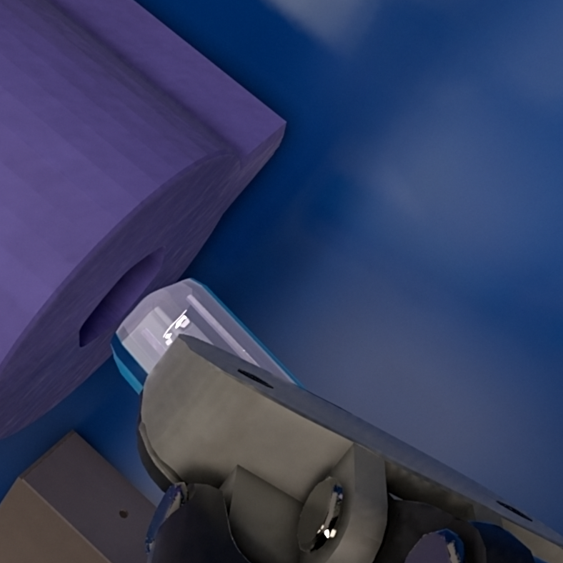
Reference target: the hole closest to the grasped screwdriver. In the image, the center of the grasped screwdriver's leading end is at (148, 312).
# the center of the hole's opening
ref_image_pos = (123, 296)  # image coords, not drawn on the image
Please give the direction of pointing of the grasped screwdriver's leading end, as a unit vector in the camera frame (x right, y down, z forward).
[-0.68, -0.64, 0.35]
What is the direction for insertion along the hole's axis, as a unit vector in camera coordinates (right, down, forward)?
[-0.77, -0.63, 0.13]
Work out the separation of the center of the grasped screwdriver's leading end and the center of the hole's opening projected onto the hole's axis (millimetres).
5.4 mm
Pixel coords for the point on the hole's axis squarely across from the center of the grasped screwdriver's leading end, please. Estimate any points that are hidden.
(144, 314)
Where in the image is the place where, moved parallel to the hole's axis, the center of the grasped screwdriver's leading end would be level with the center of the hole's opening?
(127, 294)
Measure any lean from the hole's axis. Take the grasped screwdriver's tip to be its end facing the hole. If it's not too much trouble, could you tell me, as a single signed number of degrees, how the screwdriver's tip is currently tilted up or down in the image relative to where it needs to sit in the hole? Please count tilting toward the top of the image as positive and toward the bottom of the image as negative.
+6°
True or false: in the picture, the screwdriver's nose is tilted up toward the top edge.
True
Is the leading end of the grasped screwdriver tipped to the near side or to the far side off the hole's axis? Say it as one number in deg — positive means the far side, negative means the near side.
12
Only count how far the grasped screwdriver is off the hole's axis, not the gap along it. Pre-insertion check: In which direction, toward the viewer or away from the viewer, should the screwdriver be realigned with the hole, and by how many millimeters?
Toward the viewer, 1.6 mm
